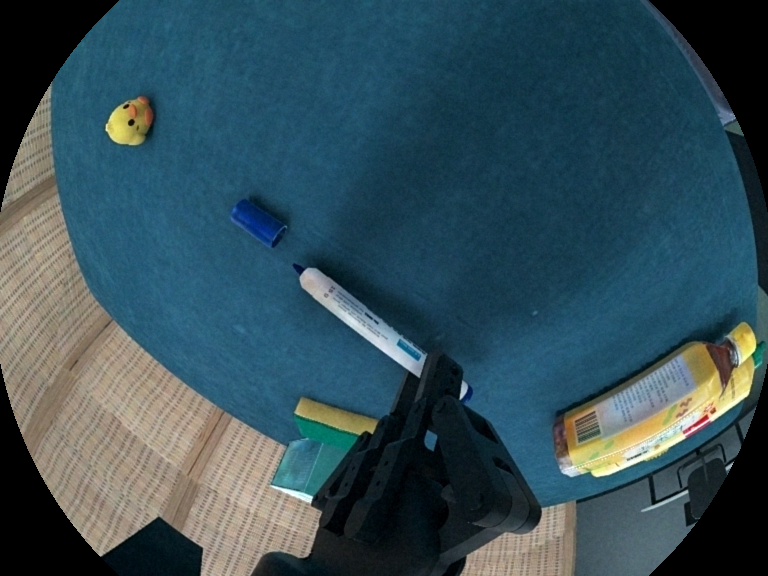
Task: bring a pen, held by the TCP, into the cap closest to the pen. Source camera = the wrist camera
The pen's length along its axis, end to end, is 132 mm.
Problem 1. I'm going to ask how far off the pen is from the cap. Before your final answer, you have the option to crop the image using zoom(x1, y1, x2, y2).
zoom(230, 200, 350, 320)
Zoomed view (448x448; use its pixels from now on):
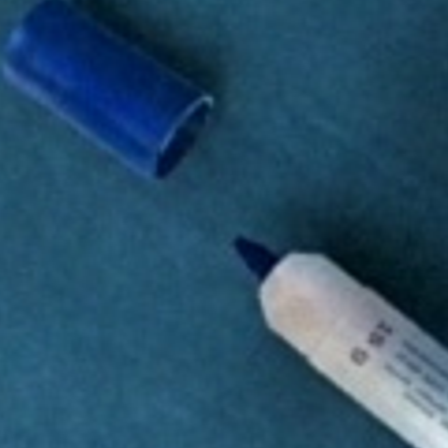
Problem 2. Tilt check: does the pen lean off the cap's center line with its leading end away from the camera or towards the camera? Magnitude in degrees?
5° away
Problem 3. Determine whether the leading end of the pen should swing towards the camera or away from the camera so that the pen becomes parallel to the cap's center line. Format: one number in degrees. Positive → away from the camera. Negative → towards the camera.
-5
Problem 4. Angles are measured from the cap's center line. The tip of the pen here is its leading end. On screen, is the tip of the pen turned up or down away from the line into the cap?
up
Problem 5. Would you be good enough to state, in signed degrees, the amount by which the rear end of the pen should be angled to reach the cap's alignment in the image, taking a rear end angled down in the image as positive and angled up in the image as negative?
-5°
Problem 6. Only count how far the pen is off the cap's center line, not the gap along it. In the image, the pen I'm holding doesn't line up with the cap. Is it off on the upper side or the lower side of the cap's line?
lower
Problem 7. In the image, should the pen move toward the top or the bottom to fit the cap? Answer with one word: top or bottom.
top
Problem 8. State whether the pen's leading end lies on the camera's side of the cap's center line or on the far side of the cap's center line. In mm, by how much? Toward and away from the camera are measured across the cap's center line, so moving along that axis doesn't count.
Unclear from this view: probably between 3.0 mm to the far side and 13.0 mm to the far side. A closer look or another angle would help.
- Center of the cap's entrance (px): (182, 139)
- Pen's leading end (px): (236, 241)
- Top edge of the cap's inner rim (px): (209, 100)
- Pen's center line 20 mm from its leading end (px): (337, 324)
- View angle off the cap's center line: 76°
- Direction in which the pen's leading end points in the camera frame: [-0.78, -0.62, -0.08]
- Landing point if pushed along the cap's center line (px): (159, 188)
